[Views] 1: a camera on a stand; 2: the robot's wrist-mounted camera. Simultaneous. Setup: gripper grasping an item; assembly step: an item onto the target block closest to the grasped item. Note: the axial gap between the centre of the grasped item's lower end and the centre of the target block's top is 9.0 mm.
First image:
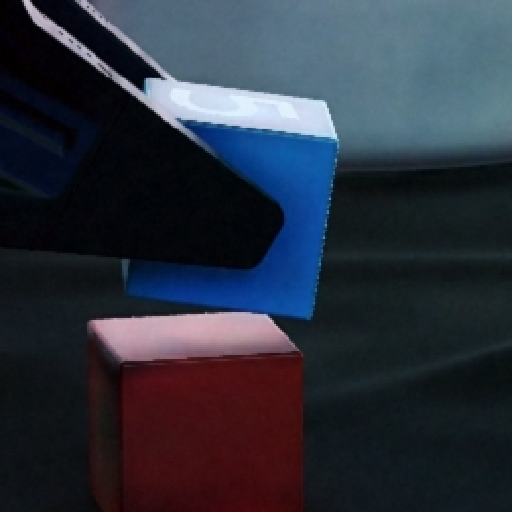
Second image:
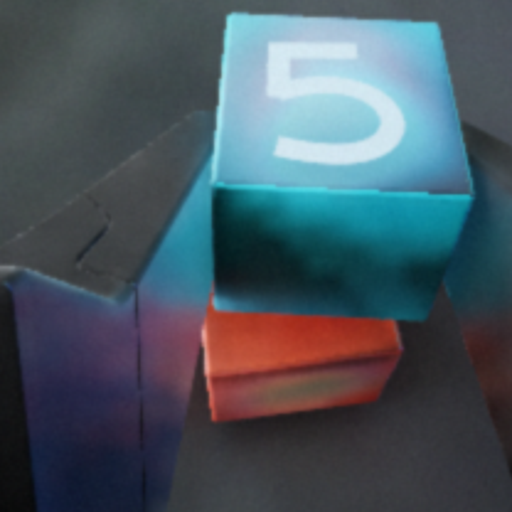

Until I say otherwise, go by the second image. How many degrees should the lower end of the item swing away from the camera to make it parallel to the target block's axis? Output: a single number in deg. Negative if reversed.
+8

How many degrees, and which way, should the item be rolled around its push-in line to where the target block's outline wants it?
9° counterclockwise.

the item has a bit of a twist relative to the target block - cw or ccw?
cw
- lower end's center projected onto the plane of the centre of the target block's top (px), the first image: (214, 340)

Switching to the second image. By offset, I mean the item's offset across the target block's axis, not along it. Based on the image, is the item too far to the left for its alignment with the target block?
No
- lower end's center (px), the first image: (214, 286)
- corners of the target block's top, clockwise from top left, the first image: (85, 317), (264, 308), (305, 353), (119, 363)
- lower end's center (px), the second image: (317, 225)
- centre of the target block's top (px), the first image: (193, 335)
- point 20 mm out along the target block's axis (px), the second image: (298, 211)

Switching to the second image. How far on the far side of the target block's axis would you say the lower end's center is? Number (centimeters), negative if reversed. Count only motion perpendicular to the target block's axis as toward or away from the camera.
+0.4

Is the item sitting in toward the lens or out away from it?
out
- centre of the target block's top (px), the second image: (291, 267)
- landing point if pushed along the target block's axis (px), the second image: (313, 249)

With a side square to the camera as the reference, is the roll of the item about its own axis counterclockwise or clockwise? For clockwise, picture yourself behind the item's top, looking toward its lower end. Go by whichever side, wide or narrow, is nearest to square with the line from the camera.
counterclockwise
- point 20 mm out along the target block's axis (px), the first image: (193, 215)

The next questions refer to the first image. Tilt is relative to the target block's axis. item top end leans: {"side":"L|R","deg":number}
{"side":"R","deg":8}

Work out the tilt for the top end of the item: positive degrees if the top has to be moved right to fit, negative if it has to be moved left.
-8°

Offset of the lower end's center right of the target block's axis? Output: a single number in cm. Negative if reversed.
+0.3

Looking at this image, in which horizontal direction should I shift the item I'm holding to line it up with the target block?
To the left.
